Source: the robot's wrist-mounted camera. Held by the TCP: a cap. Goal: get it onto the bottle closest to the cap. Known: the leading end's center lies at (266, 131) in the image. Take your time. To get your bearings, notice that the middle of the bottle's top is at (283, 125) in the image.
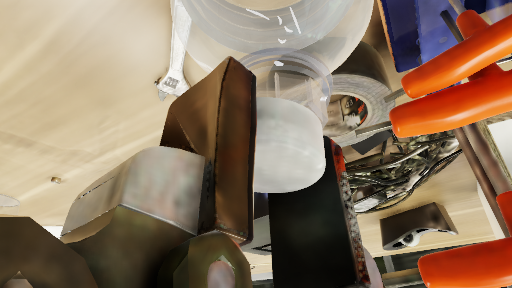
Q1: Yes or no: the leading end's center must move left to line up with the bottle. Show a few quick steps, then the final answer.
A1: Leading end at (266, 131), bottle at (283, 125)
Gap along the axis ≈ 1.8 mm
Pushed straight on, it lands at (266, 125)
Its miss has a component of 16.6 px left
Scale that way ≈ 4.02 px/mm
Offset = 16.6 / 4.02 = 4.1 mm
Answer: No
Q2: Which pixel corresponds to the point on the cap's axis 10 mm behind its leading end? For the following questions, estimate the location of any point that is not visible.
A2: (264, 167)
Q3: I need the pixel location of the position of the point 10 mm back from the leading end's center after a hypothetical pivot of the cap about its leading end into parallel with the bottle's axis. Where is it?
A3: (268, 167)
